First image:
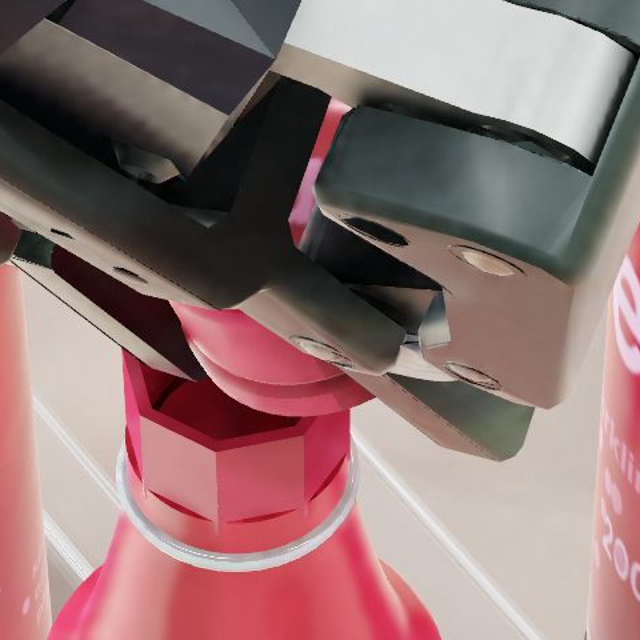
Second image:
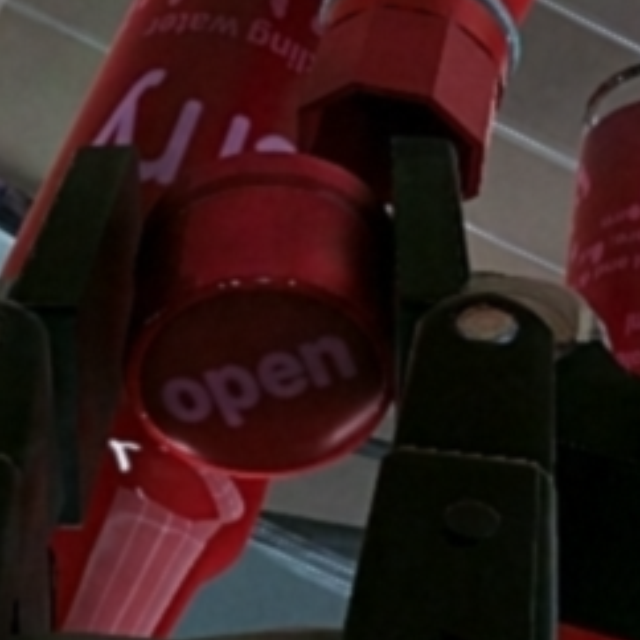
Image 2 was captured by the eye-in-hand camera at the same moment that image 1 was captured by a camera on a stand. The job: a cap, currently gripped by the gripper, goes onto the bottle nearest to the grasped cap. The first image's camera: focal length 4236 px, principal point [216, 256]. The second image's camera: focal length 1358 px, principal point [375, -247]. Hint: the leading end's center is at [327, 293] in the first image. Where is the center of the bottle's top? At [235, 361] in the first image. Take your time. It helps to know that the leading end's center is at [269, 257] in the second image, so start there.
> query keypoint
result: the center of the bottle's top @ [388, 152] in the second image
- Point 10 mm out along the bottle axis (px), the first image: [233, 300]
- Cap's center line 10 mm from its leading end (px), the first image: [296, 238]
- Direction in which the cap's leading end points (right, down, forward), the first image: [0.33, 0.55, 0.77]
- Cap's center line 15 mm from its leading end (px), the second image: [262, 364]
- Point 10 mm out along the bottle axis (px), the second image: [370, 223]
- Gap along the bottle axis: 0.016 m
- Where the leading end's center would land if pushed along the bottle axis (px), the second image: [305, 145]
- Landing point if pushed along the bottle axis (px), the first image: [327, 389]

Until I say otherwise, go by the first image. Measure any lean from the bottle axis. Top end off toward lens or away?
toward

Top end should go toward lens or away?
away

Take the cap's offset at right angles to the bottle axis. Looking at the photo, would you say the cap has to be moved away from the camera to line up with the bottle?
Yes

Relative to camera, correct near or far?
Far

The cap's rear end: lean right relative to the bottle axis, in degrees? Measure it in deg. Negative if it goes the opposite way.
-18

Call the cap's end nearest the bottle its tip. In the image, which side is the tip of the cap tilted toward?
Right

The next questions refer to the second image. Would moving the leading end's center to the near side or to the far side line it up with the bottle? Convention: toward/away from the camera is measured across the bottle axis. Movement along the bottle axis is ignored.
Near side

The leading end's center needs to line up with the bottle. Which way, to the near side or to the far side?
Near side
